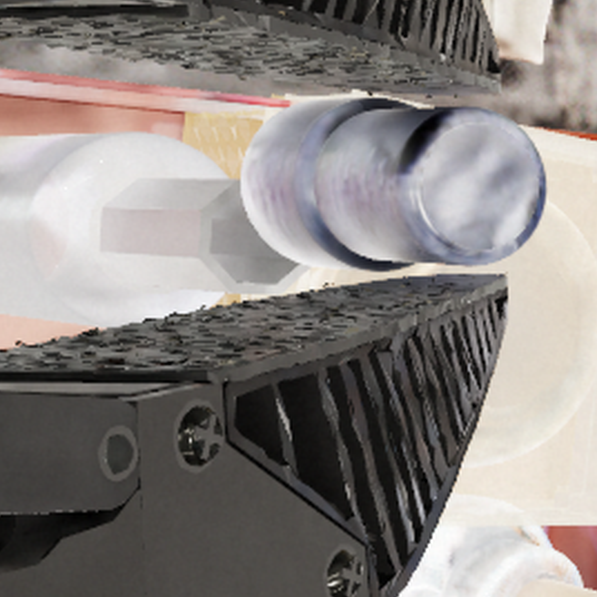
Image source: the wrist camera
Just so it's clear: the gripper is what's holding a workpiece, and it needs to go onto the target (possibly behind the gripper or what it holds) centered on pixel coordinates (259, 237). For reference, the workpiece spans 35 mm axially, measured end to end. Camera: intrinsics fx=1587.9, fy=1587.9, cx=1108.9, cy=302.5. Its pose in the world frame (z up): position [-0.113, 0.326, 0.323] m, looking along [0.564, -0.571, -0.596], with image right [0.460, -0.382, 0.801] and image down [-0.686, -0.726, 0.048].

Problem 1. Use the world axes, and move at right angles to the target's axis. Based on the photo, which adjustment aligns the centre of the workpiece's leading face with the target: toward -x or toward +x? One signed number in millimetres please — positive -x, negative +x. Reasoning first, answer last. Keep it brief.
Move toward the bottom of the picture ≈ 7.2 mm, along [-0.67, -0.74, 0.00]
Move further from the camera ≈ 1.8 mm, along [0.74, -0.67, 0.00]
x: 7.2 × -0.67 + 1.8 × 0.74 = -3.5 mm
Answer: 3.5
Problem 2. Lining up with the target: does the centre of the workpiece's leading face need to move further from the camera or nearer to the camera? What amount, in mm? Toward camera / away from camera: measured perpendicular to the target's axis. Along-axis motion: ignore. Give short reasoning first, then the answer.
Leading end at (328, 184), target at (259, 237)
Gap along the axis ≈ 21.7 mm
Pushed straight on, it lands at (245, 183)
Its miss has a component of 14.2 px nearer to the camera
Scale that way ≈ 7.7 px/mm
Offset = 14.2 / 7.7 = 1.8 mm
Answer: further, 1.8 mm
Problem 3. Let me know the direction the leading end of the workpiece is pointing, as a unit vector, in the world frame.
[0.02, -0.01, -1.00]
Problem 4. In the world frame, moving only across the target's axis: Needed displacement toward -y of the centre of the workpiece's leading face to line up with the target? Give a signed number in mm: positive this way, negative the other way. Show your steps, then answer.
Move toward the bottom of the picture ≈ 7.2 mm, along [-0.67, -0.74, 0.00]
Move further from the camera ≈ 1.8 mm, along [0.74, -0.67, 0.00]
y: 7.2 × -0.74 + 1.8 × -0.67 = -6.5 mm
Answer: 6.5
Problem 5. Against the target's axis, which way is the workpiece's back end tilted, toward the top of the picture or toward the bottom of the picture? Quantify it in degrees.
0°
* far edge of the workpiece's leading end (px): (409, 187)
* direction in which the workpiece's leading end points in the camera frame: [-0.79, -0.05, 0.61]
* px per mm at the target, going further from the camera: 7.6
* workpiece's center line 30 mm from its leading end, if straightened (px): (462, 184)
